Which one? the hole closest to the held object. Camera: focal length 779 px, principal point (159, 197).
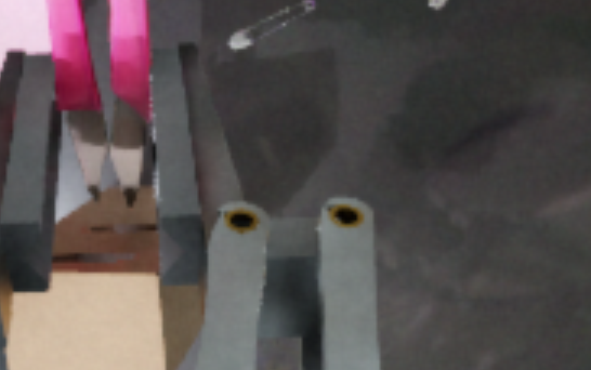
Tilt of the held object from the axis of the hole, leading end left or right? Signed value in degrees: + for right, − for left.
-0.2
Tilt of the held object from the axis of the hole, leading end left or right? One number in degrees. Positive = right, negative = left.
-0.2
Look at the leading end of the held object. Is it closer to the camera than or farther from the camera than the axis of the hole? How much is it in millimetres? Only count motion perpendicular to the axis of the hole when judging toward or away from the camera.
Unclear from this view: somewhere between 1.0 mm closer and 13.0 mm farther. A closer look or another angle would help.
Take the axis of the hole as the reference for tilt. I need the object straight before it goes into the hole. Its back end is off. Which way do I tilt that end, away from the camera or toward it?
Away from the camera.
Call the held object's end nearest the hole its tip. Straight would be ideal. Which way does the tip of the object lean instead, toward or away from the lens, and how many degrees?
Away from the lens, 26.0°
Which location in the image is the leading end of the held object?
(114, 208)
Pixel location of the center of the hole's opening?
(124, 228)
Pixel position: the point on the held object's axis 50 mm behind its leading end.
(99, 47)
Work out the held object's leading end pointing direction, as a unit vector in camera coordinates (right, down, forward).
[0.03, 0.77, 0.64]
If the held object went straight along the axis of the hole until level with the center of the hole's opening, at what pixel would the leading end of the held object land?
(116, 227)
